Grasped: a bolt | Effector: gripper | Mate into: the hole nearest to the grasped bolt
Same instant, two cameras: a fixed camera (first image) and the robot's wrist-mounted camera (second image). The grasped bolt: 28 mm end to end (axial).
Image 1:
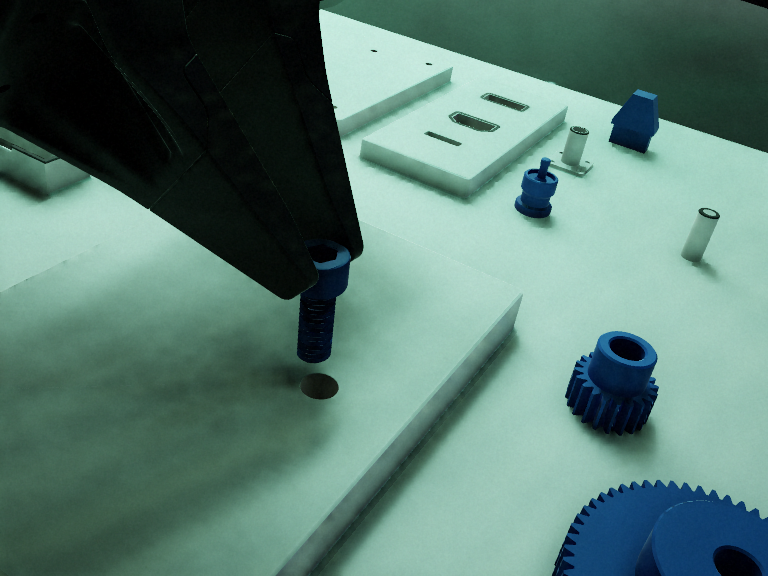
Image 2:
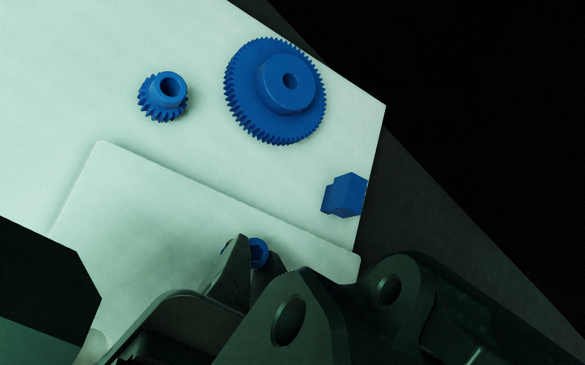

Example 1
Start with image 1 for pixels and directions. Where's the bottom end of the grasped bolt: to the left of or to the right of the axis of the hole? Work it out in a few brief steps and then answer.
Leading end at [313, 353], hole at [319, 385]
Gap along the axis ≈ 5.1 mm
Pushed straight in, it lands at [311, 369]
Its miss has a component of 9.4 px to the left
Scale that way ≈ 4.2 px/mm
Offset = 9.4 / 4.2 = 2.2 mm
Answer: Left
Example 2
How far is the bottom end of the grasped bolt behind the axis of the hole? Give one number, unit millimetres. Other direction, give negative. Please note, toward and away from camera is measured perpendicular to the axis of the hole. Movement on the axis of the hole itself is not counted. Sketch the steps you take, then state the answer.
Image 1: leading end at [313, 353], hole at [319, 385]
Image 2: leading end at [228, 254], hole at [233, 248]
Let g be the gap along the axis, d the offset away from image 1's camera, and s the offset to the right in image 1
s ≈ -2.2 mm
In image 1 it looks 7.5 mm out along the axis: 0.75 g + 0.66 d + 0.01 s = 7.5
In image 2 it looks -3.0 mm out along the axis: 0.39 g - 0.92 d - 0.02 s = -3.0
Solving: g = 5.2 mm, d = 5.5 mm
Answer: 5.5
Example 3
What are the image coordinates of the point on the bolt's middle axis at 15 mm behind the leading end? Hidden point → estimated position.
[317, 302]
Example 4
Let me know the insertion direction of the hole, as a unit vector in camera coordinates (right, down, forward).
[-0.14, 0.82, 0.56]
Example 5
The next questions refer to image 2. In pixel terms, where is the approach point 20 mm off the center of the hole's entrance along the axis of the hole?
[251, 245]
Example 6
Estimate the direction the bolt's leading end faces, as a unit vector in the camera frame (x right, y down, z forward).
[-0.52, 0.16, 0.84]
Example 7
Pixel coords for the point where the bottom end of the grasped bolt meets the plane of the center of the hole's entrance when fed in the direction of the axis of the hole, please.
[224, 255]
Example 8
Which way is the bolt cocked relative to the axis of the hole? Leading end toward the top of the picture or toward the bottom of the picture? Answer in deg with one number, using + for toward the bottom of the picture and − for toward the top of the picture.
-2
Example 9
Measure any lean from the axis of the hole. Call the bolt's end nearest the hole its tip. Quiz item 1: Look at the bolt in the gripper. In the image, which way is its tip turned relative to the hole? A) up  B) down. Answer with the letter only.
A
